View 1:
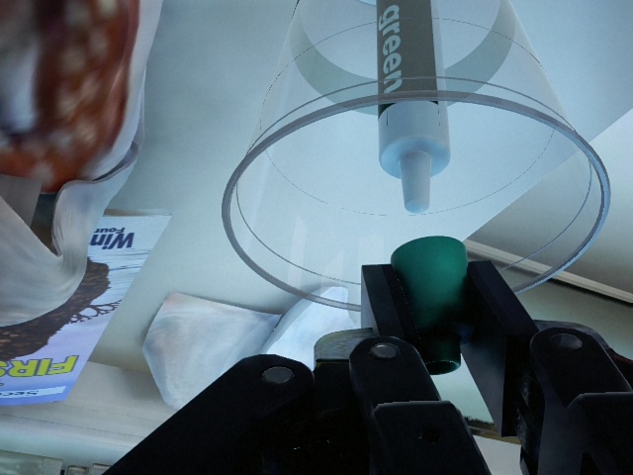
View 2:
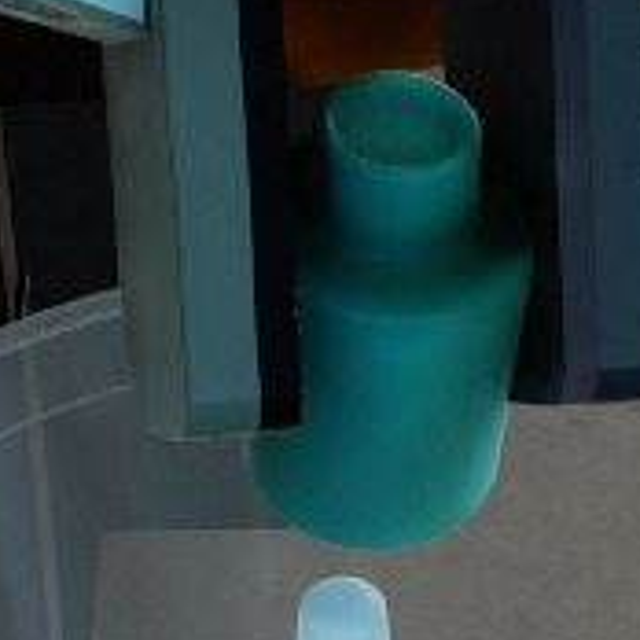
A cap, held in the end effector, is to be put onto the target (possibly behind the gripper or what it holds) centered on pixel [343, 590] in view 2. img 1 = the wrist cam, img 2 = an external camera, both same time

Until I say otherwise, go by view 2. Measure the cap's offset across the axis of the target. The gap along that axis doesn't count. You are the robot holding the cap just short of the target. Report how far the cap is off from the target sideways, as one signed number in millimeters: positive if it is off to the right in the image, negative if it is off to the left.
+1 mm
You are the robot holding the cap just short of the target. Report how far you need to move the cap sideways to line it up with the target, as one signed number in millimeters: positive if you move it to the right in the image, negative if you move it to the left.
-1 mm
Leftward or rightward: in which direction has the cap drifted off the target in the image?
Rightward
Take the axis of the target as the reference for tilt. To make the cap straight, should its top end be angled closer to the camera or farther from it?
It should be angled farther from the camera.
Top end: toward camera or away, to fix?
away
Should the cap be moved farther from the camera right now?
No
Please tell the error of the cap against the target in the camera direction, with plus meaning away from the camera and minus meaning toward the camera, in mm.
+1 mm
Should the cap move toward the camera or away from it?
toward
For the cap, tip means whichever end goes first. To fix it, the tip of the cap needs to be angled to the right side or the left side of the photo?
It needs to be angled to the right side.
